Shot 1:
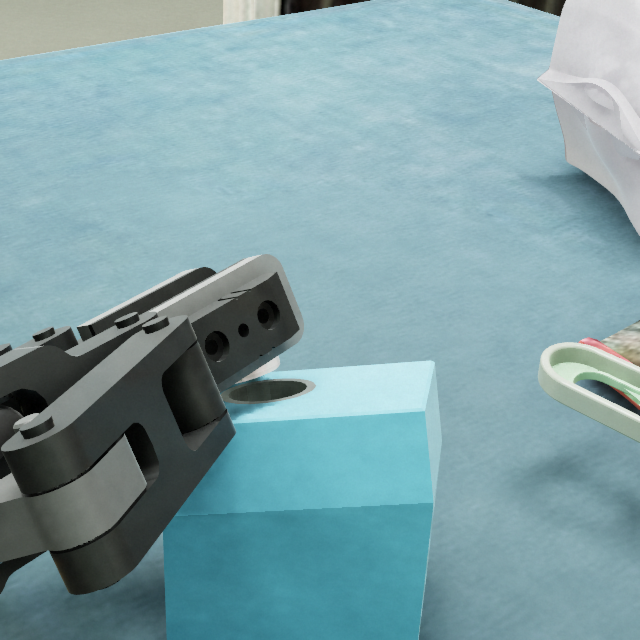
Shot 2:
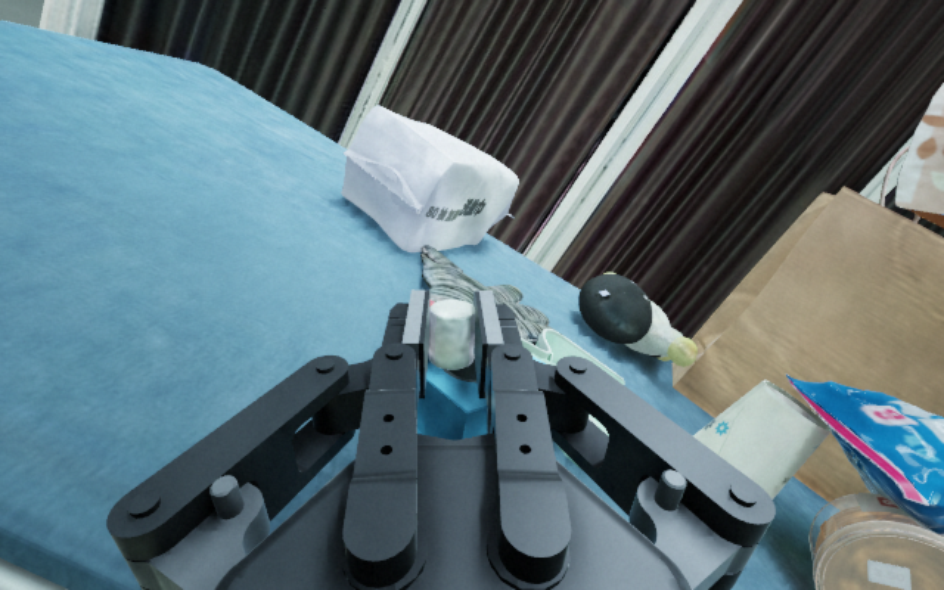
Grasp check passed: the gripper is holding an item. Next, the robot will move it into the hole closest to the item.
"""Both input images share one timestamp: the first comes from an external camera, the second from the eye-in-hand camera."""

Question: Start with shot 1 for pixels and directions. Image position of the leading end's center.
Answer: (245, 375)
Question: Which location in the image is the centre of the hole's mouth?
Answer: (267, 390)
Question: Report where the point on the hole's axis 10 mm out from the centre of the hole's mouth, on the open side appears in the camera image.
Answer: (262, 348)
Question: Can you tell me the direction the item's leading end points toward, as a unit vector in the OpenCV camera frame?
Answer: [0.26, 0.96, 0.13]
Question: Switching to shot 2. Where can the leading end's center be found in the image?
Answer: (451, 359)
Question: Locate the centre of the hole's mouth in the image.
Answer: (469, 368)
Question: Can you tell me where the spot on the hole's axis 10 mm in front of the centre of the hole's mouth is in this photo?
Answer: (474, 345)
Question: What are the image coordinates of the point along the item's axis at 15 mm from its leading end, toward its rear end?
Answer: (452, 323)
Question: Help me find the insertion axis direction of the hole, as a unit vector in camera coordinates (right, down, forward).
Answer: [-0.18, 0.95, 0.27]
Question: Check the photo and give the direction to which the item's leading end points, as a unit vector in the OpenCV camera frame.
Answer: [-0.04, 0.93, 0.36]
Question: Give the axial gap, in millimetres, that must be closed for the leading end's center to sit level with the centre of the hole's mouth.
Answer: 3 mm
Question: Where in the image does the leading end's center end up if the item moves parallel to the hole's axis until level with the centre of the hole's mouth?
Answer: (450, 365)
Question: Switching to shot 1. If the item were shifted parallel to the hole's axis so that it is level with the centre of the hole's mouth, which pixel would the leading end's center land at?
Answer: (246, 387)
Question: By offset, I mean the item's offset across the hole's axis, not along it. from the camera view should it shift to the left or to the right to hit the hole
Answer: to the right
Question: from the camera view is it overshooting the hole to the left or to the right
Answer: to the left
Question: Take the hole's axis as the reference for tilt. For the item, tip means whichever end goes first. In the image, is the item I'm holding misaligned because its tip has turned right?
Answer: Yes
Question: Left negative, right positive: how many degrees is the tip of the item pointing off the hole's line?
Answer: 9°
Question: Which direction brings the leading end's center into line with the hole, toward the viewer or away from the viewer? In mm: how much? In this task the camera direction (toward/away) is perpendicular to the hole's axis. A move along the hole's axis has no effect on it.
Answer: Toward, 6 mm
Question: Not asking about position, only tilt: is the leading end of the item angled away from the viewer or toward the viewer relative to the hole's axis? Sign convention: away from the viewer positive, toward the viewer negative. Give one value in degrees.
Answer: -3
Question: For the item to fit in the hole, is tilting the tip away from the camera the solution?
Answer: Yes
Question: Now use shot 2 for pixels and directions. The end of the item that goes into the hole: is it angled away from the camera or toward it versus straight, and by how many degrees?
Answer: Away from the camera, 6°
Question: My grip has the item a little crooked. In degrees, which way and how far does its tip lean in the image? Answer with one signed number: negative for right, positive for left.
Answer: -8°
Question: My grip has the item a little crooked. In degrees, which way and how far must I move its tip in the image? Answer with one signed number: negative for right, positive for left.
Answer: 8°
